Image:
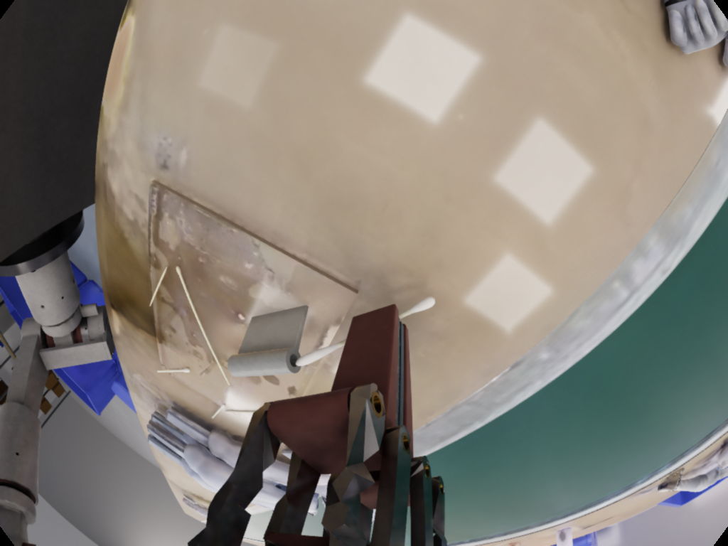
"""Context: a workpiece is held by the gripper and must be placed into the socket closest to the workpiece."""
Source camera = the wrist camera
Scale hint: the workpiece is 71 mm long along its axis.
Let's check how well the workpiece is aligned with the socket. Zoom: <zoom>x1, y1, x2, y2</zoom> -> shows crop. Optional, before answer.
<zoom>280, 310, 380, 410</zoom>
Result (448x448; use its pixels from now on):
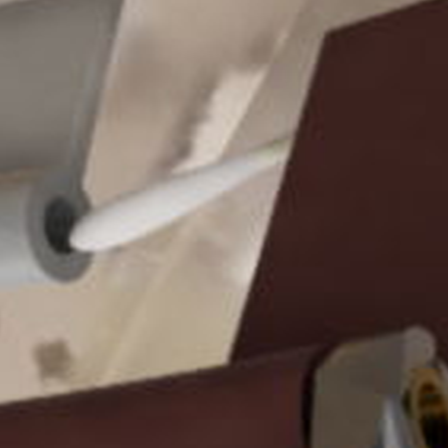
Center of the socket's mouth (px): (61, 225)
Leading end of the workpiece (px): (71, 241)
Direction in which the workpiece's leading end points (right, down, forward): [-0.90, 0.44, 0.04]
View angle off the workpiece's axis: 68.7°
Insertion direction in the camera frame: [-0.90, 0.23, 0.36]

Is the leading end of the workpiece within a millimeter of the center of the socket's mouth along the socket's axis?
Yes
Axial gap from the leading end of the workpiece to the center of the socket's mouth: 0.3 mm
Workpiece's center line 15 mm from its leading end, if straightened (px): (189, 229)
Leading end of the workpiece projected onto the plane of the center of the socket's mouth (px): (68, 242)

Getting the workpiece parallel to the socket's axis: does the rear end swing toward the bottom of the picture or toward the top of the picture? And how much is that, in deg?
16.4° down

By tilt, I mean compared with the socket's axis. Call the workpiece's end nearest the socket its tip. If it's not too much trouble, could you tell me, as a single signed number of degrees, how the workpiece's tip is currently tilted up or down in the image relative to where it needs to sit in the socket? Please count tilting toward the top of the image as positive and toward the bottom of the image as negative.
-16.4°

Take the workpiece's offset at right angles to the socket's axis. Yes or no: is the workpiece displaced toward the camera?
No

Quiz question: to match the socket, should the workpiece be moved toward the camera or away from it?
Toward it

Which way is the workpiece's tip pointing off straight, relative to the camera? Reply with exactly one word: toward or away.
toward

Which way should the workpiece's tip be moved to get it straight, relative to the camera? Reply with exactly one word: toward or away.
away

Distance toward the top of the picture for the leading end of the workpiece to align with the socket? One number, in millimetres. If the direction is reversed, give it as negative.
1.8
